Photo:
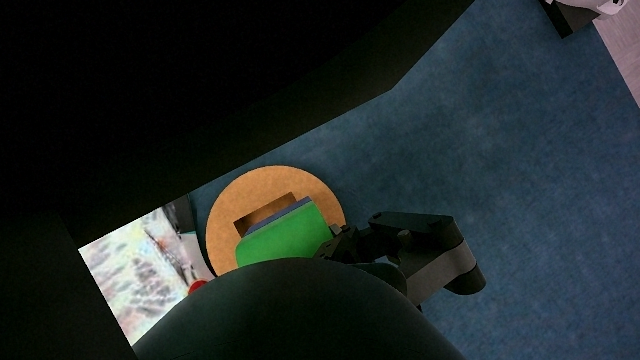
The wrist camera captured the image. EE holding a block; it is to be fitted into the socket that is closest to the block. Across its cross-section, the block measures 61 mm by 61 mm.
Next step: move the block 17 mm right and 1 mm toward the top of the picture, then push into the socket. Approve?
Not yet. That move goes the wrong way. Swing the block's back end 2° left and 3° toward the top of the picture, pivoting on its leading end. Move the block 17 mm left and 1 mm toward the top of the picture. Then slide it straight in.
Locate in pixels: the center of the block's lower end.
(294, 239)
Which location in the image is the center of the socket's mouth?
(277, 235)
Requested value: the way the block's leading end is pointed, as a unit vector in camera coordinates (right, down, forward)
[-0.13, -0.03, 0.99]
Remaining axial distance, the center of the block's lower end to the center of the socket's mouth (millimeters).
Hard to tell from nearly end-on: roughly 0 to 22 mm. A look from the side would settle it.
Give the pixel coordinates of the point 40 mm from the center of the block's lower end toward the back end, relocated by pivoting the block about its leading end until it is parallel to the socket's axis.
(293, 250)
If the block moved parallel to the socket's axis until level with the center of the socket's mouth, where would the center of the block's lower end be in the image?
(295, 236)
